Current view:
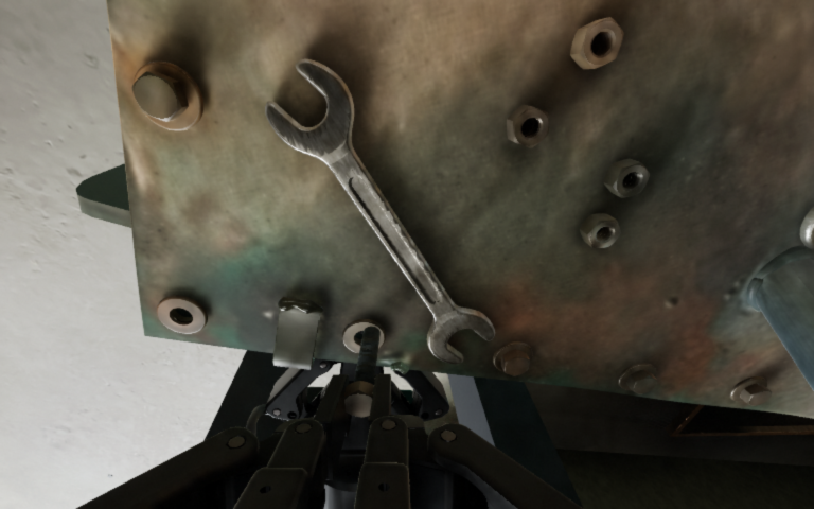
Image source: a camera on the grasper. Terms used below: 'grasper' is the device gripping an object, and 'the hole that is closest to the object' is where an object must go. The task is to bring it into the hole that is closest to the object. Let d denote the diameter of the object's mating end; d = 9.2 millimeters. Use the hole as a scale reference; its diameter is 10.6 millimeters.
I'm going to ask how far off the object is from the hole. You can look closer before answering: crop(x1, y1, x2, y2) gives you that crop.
crop(330, 280, 440, 390)
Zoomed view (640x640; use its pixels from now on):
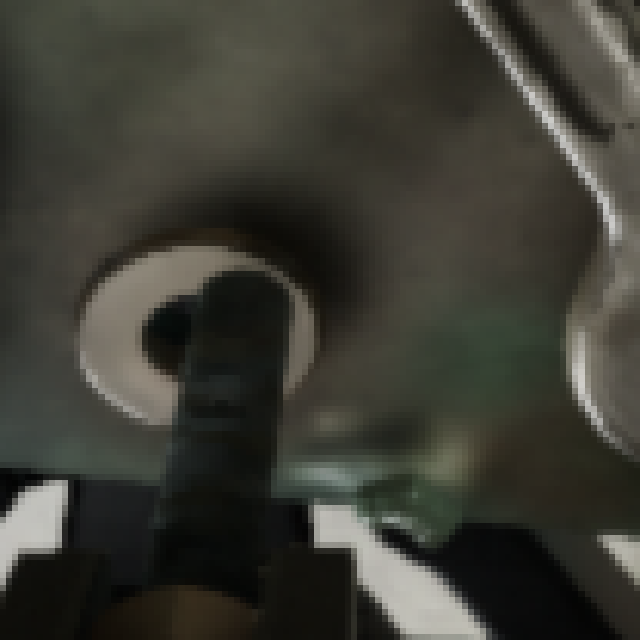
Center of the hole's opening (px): x=199, y=339
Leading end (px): x=246, y=301
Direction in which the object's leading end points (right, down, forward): [0.02, -0.46, 0.89]
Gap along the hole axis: 3 mm
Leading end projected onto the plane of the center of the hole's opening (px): x=246, y=282
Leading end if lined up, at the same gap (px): x=198, y=359
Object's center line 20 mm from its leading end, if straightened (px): x=241, y=461
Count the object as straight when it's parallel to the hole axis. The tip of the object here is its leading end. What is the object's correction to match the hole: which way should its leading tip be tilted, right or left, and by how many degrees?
Left, 5.1 degrees
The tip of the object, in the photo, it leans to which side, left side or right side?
right
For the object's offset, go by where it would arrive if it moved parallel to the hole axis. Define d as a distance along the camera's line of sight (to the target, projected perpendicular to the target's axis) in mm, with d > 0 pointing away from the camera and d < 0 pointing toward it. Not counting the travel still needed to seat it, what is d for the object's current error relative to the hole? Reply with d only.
-7
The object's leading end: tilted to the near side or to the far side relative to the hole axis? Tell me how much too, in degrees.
0.2° to the far side
